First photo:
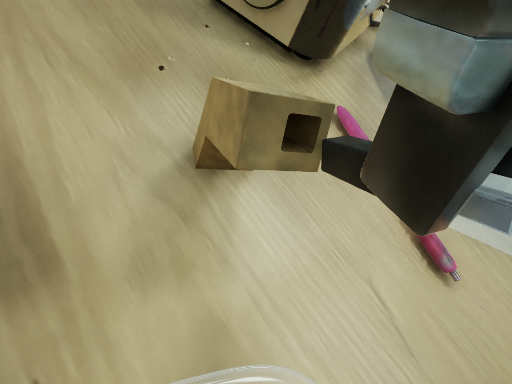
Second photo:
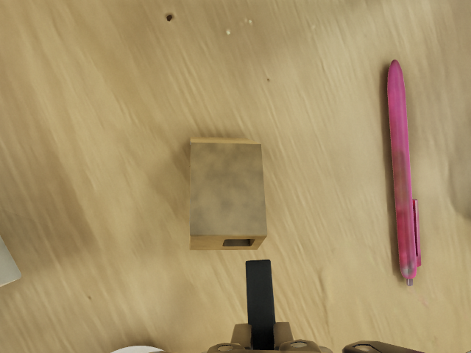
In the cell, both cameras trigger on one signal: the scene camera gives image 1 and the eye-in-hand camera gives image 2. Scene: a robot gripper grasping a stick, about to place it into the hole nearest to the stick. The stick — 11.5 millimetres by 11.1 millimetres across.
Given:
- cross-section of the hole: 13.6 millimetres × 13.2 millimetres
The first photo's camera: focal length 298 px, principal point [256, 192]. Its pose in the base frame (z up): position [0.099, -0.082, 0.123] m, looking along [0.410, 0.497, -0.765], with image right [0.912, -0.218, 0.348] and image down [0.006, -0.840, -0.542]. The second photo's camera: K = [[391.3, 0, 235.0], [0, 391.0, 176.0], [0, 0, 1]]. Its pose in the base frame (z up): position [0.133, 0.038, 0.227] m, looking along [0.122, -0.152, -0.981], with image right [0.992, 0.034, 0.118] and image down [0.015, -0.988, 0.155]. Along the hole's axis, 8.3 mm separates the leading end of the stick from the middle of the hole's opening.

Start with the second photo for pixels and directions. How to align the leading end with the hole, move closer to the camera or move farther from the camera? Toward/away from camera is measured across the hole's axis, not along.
Closer

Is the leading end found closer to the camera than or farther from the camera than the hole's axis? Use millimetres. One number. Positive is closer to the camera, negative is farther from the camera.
-4.9

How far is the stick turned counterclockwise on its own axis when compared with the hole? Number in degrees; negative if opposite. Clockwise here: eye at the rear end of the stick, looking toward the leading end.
12

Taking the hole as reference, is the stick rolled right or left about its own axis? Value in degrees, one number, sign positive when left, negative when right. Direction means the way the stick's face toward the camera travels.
12

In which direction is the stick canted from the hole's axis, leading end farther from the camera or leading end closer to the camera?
Farther

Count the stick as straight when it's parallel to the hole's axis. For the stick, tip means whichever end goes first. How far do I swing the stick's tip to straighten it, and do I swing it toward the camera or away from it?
6°, toward the camera
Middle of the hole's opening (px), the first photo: [301, 134]
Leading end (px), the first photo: [334, 152]
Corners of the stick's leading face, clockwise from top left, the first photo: [320, 138], [349, 134], [347, 165], [319, 171]
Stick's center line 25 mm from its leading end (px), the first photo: [391, 172]
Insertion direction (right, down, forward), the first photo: [-0.37, -0.41, 0.83]
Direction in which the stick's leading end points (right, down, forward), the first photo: [-0.37, -0.33, 0.87]
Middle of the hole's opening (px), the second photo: [238, 242]
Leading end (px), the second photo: [258, 262]
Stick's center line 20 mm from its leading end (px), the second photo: [261, 309]
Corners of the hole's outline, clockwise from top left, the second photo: [224, 239], [255, 239], [251, 246], [221, 246]
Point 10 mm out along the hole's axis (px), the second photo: [239, 265]
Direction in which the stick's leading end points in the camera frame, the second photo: [-0.03, -0.87, 0.49]
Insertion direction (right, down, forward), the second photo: [-0.04, -0.92, 0.40]
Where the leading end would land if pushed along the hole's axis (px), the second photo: [257, 244]
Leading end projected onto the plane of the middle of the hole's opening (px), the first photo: [320, 145]
